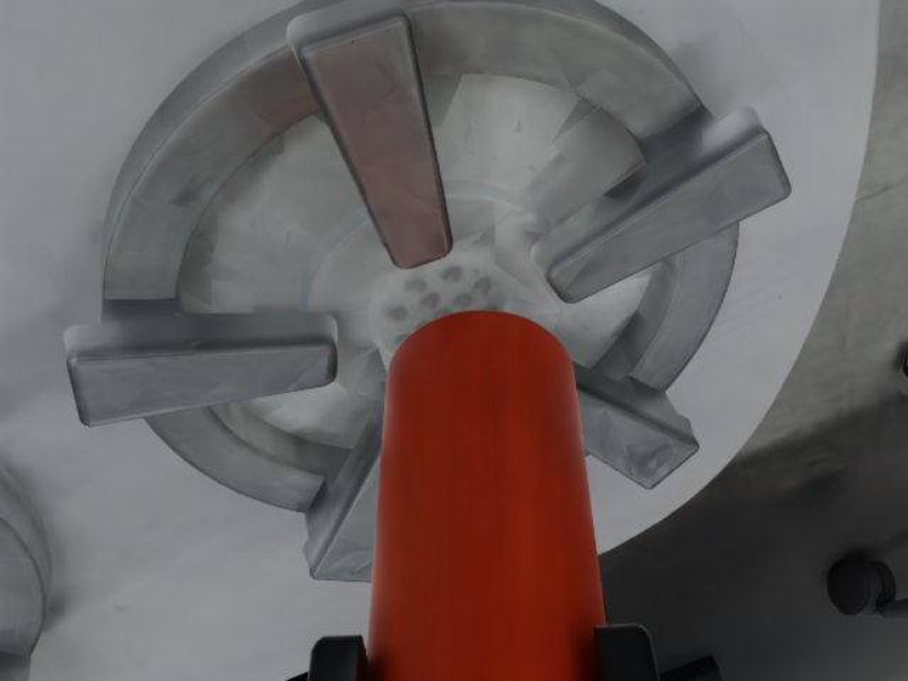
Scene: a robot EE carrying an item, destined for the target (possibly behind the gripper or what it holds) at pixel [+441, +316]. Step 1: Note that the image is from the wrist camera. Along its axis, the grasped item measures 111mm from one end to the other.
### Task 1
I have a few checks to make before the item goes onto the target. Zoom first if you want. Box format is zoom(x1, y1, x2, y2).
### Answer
zoom(210, 140, 750, 680)
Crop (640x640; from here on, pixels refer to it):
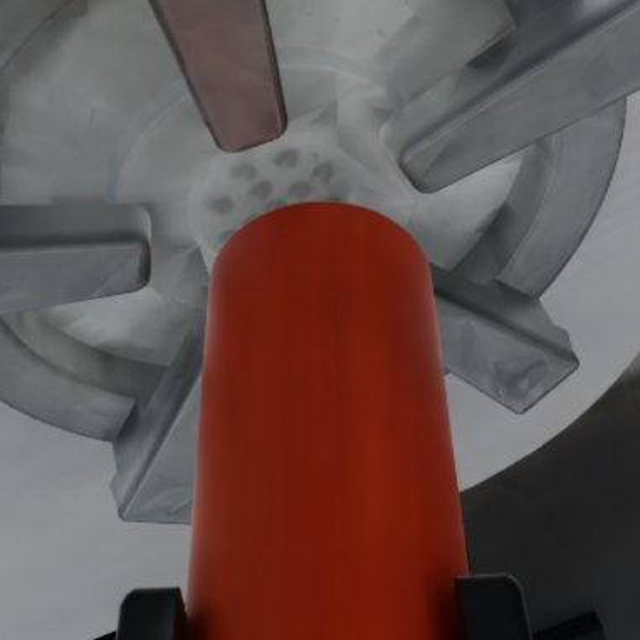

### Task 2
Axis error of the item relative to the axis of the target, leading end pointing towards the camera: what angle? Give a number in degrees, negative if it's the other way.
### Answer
-5

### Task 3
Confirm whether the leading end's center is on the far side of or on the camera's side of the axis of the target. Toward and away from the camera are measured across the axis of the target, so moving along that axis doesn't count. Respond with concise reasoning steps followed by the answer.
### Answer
Leading end at x=320, y=283, target at x=273, y=208
Gap along the axis ≈ 19.3 mm
Pushed straight on, it lands at x=293, y=208
Its miss has a component of 6.7 px away from the camera
Scale that way ≈ 4.3 px/mm
Offset = 6.7 / 4.3 = 1.6 mm
Answer: Far side

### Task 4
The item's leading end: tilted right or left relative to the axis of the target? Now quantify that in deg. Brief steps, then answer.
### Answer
Leading end at x=320, y=283
50 mm back along its center line: x=327, y=545
If it were straight, that would be at x=413, y=543
The difference has a component of 81.5 px left
At about 7.72 px/mm, that's 81.5 / 7.72 = 10.6 mm
Its rear end leans asin(10.6 / 50) = 12° that way, so its leading end points right
Answer: 12 degrees right
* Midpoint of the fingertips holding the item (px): x=325, y=626
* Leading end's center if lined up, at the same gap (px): x=299, y=283
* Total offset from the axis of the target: 3.6 mm
